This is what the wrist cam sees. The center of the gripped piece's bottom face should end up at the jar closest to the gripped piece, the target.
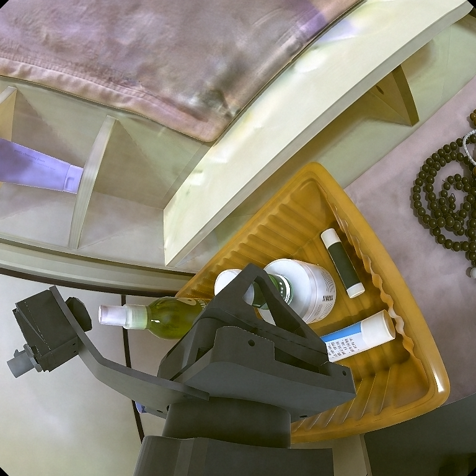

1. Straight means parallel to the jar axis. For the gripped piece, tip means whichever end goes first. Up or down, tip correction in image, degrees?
Down 8°

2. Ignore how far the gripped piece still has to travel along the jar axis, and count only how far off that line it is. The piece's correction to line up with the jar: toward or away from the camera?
Toward
